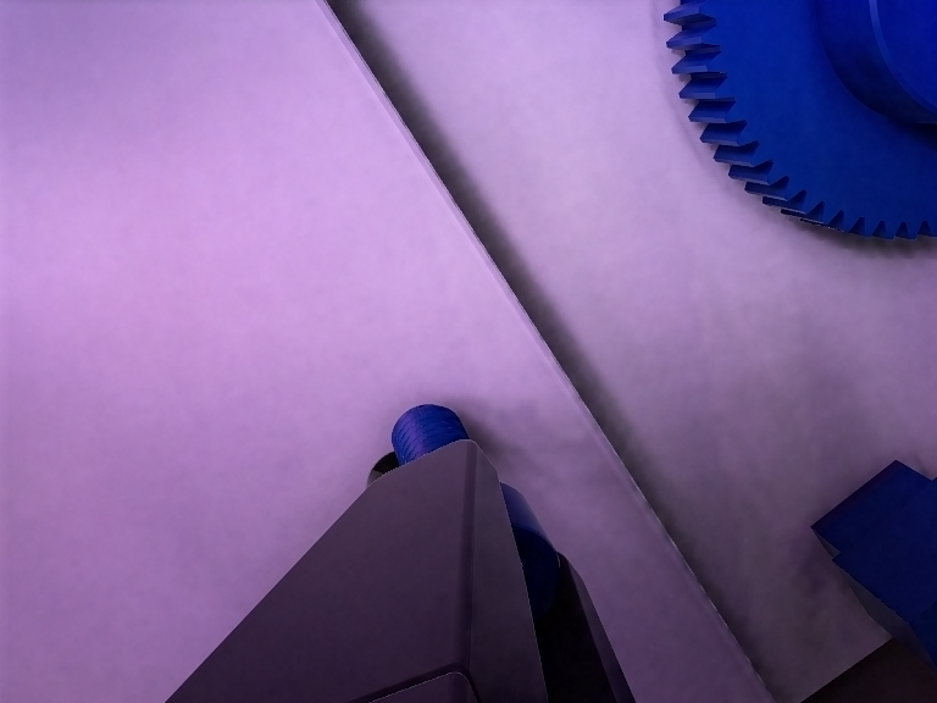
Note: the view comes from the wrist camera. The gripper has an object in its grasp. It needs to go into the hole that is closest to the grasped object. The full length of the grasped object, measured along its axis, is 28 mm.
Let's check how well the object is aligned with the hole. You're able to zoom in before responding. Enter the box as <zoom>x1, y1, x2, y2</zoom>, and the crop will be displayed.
<zoom>300, 300, 590, 590</zoom>
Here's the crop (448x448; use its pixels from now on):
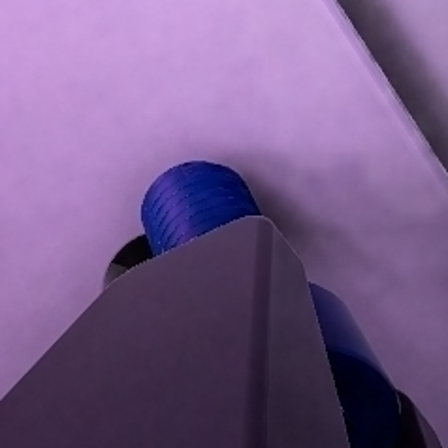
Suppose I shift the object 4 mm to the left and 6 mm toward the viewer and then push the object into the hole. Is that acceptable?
Not yet. That move goes the wrong way. Tilt the object's back end 7 degrees toward the viewer, pivoting on its leading end. Shift the object 4 mm to the left and 6 mm away from the viewer. Then guide it straight in.
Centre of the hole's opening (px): [164, 287]
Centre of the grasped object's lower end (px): [195, 207]
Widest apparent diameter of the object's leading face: 112 px
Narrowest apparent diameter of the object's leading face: 95 px
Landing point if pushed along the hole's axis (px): [190, 196]
